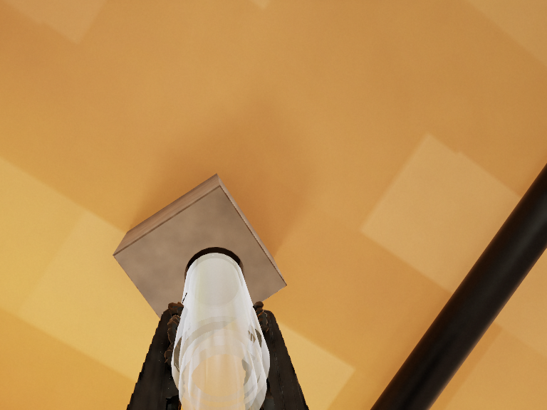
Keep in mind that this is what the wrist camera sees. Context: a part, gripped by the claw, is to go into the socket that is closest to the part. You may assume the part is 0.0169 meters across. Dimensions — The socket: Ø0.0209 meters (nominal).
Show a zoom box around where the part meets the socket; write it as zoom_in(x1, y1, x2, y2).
zoom_in(120, 150, 380, 410)
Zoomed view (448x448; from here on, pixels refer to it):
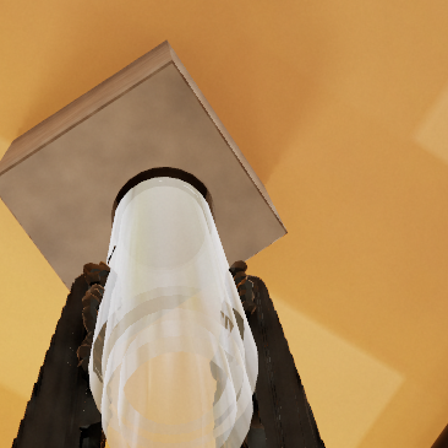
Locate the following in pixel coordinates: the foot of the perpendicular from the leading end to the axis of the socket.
(167, 258)
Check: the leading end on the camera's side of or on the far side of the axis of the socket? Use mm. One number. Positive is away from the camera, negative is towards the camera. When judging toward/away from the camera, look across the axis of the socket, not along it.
-6.3
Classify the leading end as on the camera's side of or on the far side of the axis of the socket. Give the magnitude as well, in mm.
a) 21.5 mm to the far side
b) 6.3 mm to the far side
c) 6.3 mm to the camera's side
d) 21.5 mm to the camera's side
c
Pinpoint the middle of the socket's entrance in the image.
(163, 217)
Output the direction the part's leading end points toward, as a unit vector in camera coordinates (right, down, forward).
[-0.13, -0.07, 0.99]
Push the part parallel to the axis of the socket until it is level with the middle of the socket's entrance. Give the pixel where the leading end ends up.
(160, 187)
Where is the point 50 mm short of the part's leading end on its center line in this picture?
(170, 313)
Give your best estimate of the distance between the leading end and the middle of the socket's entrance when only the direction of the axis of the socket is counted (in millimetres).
24.5 mm
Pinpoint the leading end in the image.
(163, 224)
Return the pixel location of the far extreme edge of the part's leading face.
(167, 272)
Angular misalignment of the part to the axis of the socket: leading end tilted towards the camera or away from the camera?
away
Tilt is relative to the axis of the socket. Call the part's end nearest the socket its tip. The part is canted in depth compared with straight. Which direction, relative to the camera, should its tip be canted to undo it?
Toward the camera
